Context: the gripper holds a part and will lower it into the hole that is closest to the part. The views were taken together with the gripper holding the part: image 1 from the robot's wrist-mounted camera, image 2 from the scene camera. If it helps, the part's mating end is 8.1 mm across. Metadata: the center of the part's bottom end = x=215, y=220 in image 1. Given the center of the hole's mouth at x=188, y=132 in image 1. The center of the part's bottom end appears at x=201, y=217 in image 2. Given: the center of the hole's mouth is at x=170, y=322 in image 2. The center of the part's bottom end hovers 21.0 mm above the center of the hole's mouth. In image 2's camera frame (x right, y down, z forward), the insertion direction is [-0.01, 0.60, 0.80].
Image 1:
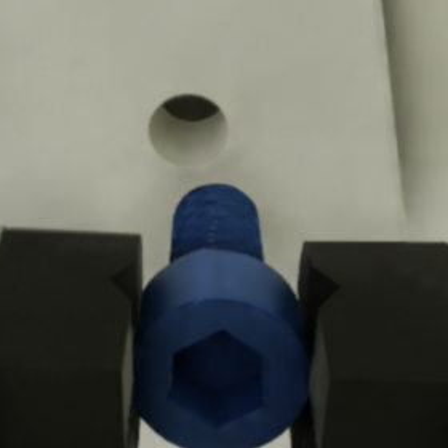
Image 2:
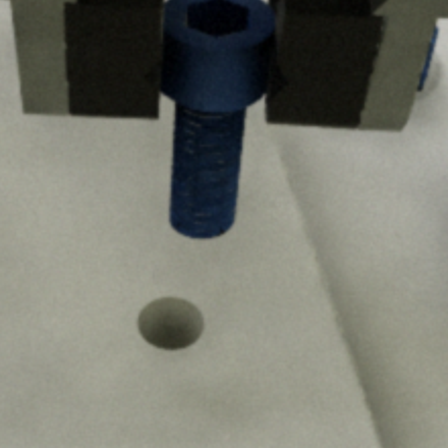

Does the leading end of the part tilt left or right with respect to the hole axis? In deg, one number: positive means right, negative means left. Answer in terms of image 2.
-1

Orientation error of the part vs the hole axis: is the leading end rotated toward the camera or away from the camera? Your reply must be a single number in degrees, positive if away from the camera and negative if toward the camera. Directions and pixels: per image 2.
-6
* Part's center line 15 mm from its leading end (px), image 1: x=217, y=292
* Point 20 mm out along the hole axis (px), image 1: x=181, y=216
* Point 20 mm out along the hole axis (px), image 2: x=174, y=223
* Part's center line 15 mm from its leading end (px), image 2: x=209, y=117
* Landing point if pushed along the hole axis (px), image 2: x=194, y=322
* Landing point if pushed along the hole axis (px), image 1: x=217, y=131
